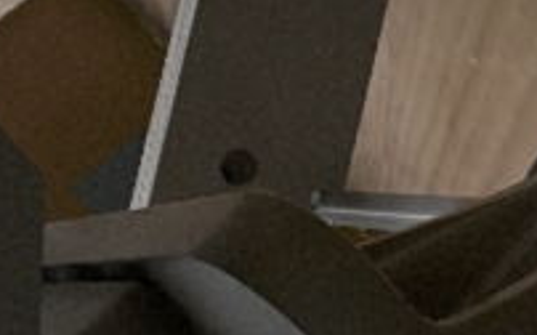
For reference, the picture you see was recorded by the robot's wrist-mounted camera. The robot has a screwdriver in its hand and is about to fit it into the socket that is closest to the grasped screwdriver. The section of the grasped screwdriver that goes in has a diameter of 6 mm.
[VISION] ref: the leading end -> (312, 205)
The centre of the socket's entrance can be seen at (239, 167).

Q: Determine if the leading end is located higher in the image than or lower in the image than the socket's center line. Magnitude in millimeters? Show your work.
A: Leading end at (312, 205), socket at (239, 167)
Gap along the axis ≈ 5.1 mm
Pushed straight in, it lands at (306, 207)
Its miss has a component of 38.3 px toward the bottom of the picture
Scale that way ≈ 5.44 px/mm
Offset = 38.3 / 5.44 = 7.0 mm
So: lower, 7.0 mm

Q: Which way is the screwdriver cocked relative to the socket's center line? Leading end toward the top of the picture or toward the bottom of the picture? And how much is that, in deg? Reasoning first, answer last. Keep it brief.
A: Leading end at (312, 205)
50 mm back along its center line: (420, 214)
If it were straight, that would be at (382, 183)
The difference has a component of 30.5 px toward the bottom of the picture
At about 6.61 px/mm, that's 30.5 / 6.61 = 4.6 mm
Its tail end leans asin(4.6 / 50) = 5° that way, so its leading end points toward the top of the picture
So: up, 5 degrees

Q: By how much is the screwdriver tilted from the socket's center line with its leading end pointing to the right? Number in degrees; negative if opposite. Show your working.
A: Leading end at (312, 205)
50 mm back along its center line: (420, 214)
If it were straight, that would be at (382, 183)
The difference has a component of 38.3 px to the right
At about 6.39 px/mm, that's 38.3 / 6.39 = 6.0 mm
Its tail end leans asin(6.0 / 50) = 7° that way, so its leading end points to the left
So: -7

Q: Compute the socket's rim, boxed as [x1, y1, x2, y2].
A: [220, 148, 258, 186]

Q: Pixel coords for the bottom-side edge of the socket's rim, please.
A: (239, 187)

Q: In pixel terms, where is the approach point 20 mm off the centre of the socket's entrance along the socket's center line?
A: (258, 157)
